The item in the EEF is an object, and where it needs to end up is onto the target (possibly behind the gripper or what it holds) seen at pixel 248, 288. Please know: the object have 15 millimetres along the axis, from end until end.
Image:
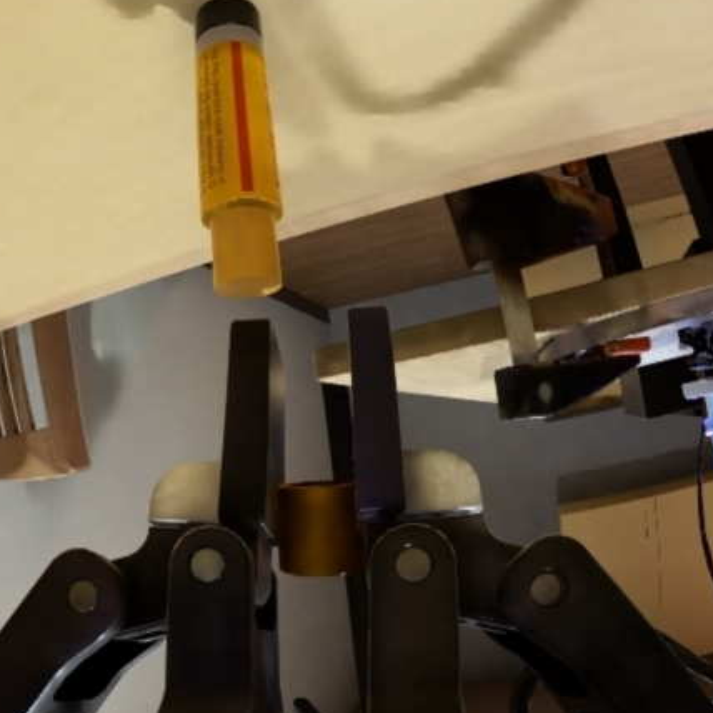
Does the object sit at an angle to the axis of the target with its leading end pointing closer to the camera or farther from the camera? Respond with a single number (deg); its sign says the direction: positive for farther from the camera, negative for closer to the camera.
0
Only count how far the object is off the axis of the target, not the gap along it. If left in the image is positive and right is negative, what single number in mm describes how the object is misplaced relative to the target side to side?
-8.4 mm
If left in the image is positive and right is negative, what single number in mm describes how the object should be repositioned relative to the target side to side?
+8.4 mm
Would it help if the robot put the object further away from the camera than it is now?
No
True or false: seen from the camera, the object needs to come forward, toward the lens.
True
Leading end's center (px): (319, 483)
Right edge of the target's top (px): (282, 284)
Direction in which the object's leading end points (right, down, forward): [-0.04, -0.97, 0.26]
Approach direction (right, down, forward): [-0.11, -0.96, 0.26]
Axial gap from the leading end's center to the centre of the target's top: 34.2 mm
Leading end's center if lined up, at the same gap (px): (269, 491)
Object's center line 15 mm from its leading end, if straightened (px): (328, 565)
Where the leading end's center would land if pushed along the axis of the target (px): (296, 296)
